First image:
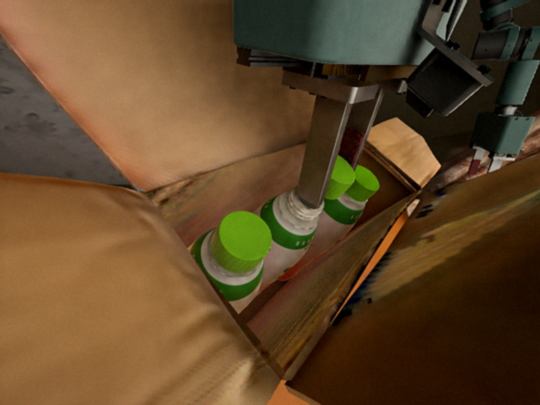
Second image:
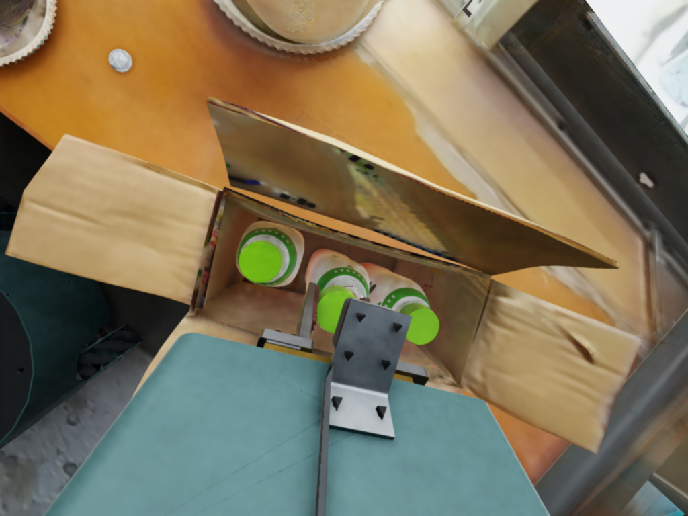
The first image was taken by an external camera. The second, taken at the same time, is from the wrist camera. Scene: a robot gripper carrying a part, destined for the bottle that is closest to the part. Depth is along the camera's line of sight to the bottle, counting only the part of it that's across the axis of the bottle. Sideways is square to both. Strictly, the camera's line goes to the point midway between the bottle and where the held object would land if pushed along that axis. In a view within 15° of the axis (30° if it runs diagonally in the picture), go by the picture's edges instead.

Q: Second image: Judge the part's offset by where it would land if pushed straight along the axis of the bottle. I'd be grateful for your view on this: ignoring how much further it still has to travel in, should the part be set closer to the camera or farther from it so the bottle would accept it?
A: farther
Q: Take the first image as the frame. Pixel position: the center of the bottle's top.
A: (309, 197)
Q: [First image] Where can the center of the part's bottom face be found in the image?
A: (323, 182)
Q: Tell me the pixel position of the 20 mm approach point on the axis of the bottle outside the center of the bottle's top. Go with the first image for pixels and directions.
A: (325, 179)
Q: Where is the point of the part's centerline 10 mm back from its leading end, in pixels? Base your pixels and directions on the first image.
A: (331, 172)
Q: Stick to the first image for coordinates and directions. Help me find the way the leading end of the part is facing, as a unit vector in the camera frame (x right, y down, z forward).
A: [-0.39, 0.58, 0.72]
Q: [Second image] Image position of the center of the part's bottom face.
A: (335, 306)
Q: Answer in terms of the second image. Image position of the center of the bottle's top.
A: (348, 304)
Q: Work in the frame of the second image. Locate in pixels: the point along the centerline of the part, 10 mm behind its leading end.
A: (337, 309)
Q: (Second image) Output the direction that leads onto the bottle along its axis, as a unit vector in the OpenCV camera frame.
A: [-0.14, -0.10, 0.99]
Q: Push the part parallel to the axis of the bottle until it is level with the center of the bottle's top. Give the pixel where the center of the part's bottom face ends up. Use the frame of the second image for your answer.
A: (334, 302)
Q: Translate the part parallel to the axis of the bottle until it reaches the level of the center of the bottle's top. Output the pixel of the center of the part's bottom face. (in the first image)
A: (316, 190)
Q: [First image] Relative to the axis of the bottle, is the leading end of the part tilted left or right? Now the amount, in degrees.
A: 0°
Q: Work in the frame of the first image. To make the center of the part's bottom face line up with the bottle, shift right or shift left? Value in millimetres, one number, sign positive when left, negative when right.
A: 0
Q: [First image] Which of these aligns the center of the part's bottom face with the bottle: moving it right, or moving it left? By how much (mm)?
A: 0 mm
